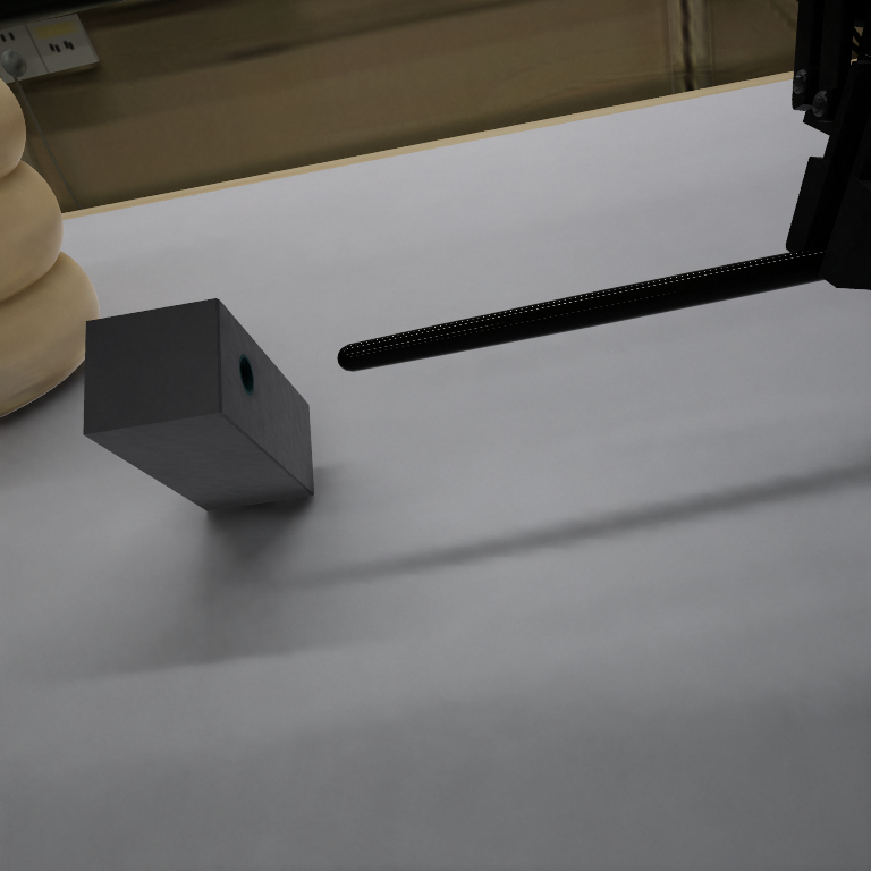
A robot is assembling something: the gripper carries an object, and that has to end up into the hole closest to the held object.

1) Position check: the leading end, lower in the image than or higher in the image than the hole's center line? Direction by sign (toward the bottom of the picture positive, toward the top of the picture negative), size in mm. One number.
0.2
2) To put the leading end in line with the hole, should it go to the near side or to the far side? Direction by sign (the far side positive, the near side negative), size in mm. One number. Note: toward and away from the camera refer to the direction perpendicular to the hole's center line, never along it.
-0.4
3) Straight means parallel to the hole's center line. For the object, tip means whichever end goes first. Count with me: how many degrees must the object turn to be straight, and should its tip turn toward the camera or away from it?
7 degrees, away from the camera.
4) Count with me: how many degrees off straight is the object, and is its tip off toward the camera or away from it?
7 degrees, toward the camera.
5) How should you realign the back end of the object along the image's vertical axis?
Tilt it down
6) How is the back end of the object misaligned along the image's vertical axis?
Tilted up
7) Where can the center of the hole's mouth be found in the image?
(246, 374)
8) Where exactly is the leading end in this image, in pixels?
(337, 360)
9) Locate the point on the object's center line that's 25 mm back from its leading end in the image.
(461, 335)
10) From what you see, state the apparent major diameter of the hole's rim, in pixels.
35
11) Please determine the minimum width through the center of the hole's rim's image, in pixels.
11
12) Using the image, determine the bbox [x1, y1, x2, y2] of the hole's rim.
[240, 357, 252, 392]
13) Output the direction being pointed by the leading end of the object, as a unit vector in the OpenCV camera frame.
[-0.98, 0.20, 0.02]
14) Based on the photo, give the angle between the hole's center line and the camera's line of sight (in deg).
72
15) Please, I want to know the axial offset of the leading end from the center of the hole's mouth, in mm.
18.8
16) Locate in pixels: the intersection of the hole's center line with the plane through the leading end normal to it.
(337, 359)
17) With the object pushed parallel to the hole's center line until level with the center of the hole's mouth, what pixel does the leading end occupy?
(247, 375)
